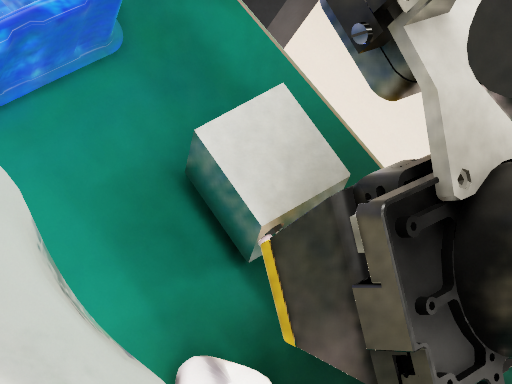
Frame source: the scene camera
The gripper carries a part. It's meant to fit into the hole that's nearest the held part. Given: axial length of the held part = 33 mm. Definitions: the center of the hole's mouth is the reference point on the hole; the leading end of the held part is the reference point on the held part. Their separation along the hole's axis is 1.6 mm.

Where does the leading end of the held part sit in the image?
(263, 238)

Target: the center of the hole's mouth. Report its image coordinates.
(273, 230)

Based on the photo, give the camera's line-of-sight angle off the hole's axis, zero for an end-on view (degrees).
75.8°

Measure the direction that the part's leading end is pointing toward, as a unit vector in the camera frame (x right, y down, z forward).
[-0.58, -0.75, 0.30]

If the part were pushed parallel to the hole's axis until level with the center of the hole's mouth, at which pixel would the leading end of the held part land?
(261, 234)

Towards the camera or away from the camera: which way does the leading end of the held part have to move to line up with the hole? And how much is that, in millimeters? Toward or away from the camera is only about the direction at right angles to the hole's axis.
away, 5.6 mm

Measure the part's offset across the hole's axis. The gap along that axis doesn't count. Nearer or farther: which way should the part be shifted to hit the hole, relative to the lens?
Farther

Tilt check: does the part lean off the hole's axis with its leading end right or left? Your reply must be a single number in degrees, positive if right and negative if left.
-2.4
